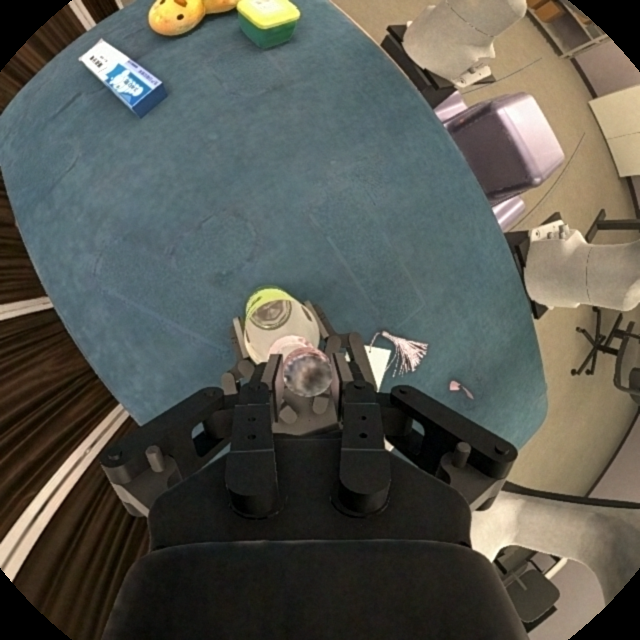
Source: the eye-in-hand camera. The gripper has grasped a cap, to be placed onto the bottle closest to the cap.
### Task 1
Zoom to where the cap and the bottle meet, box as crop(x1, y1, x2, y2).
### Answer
crop(230, 280, 350, 400)
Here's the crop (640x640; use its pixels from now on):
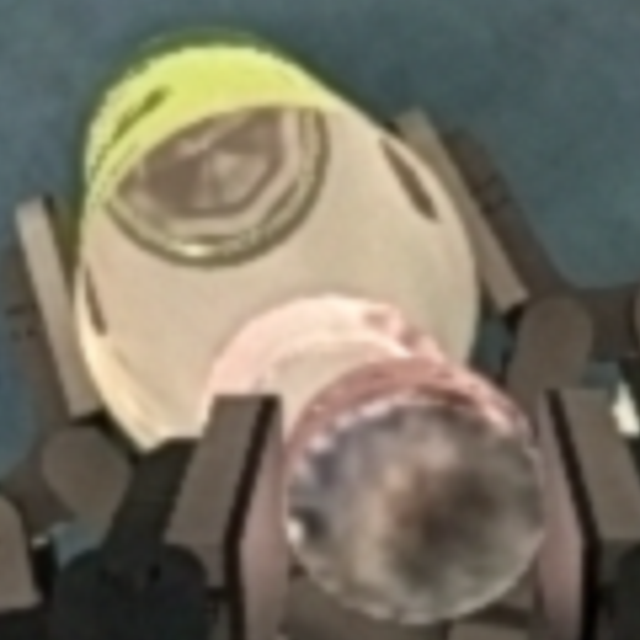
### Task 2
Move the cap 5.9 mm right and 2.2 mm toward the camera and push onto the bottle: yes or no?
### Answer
No. That move goes the wrong way. Swing the cap's rear end 10° right and 3° toward the camera, pivoting on its leading end. Shift the cap 5.9 mm left and 2.2 mm toward the camera. Then guide it straight on.
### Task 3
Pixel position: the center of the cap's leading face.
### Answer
(410, 477)
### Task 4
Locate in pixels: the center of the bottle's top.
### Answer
(341, 441)
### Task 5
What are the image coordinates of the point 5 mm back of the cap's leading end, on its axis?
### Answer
(410, 498)
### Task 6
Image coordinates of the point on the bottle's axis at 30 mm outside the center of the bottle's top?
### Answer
(372, 538)
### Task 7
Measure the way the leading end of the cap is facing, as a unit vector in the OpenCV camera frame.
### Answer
[-0.04, -0.27, 0.96]
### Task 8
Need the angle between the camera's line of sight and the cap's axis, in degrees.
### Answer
26°
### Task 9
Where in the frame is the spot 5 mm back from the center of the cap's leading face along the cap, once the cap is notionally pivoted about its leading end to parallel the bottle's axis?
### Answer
(417, 493)
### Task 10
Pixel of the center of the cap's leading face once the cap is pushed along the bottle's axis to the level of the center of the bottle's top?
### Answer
(395, 441)
